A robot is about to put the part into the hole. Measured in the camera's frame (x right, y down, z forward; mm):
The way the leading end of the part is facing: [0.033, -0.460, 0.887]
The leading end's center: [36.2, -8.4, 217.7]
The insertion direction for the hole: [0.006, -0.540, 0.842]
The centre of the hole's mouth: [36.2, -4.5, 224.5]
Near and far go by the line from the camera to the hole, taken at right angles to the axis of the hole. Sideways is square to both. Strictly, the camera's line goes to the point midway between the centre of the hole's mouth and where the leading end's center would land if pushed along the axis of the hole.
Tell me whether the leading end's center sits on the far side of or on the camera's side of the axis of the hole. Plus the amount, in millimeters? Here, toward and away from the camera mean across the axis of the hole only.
Camera's side, 7 mm

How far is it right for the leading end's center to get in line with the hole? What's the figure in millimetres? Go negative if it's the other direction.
-2

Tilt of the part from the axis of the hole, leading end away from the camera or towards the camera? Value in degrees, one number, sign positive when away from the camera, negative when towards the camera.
6
